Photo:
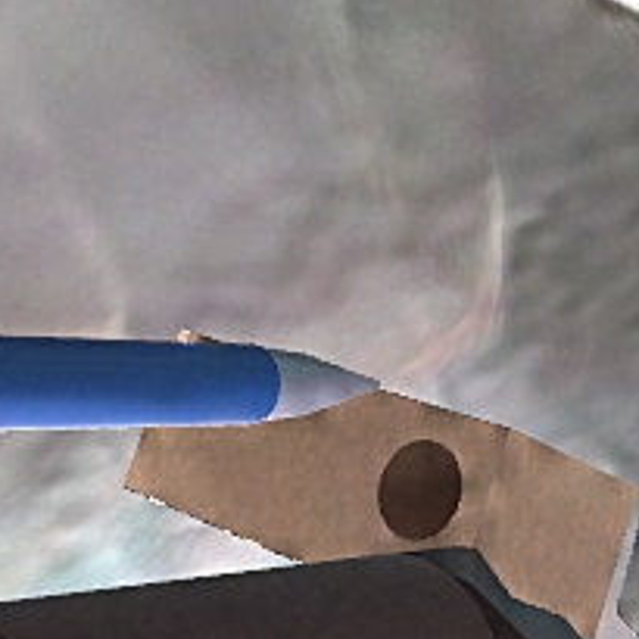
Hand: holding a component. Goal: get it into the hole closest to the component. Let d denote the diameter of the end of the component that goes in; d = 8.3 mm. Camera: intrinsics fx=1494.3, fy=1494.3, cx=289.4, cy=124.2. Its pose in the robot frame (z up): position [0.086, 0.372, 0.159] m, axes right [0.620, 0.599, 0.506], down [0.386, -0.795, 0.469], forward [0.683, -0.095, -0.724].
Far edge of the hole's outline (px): (382, 472)

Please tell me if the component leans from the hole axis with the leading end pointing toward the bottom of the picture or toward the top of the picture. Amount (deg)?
Up, 15°

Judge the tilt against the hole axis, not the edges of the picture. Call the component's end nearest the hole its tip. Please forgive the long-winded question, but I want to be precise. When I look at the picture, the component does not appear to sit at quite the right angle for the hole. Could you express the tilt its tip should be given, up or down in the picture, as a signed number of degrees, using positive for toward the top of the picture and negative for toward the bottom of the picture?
-15°

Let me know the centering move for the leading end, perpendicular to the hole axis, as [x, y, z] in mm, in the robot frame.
[0.0, -10.4, -0.5]
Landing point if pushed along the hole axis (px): (472, 428)
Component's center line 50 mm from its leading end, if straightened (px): (67, 242)

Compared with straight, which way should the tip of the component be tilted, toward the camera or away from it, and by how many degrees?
Toward the camera, 4°

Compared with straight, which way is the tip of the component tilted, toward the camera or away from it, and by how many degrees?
Away from the camera, 4°
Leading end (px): (377, 384)

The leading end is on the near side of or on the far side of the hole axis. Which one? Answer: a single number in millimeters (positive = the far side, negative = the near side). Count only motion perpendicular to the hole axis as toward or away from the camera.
-4
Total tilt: 15°
